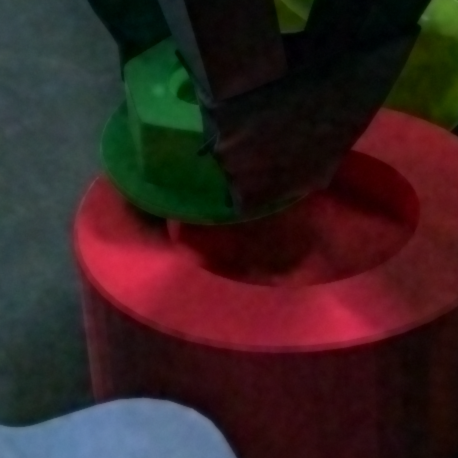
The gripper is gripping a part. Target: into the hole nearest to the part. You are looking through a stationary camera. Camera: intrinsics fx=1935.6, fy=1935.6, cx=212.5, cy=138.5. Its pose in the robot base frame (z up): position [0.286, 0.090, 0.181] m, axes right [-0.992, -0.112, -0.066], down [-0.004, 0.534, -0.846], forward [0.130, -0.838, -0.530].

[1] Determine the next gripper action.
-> Swing the part's upper end 8.0 deg farther from the camera, pivoting on its lower end. Move the part 10 mm right and 11 mm closer to the camera. Then guide it straight in.
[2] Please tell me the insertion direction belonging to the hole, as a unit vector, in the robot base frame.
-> [0.00, 0.00, -1.00]
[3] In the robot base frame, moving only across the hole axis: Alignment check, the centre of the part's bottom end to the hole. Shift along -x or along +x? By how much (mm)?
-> -x, 11 mm
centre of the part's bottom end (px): (219, 147)
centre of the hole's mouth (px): (292, 211)
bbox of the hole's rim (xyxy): [167, 143, 420, 287]
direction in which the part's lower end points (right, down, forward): [0.07, 0.76, 0.64]
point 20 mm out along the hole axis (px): (286, 89)
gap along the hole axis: 5 mm
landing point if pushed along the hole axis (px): (221, 174)
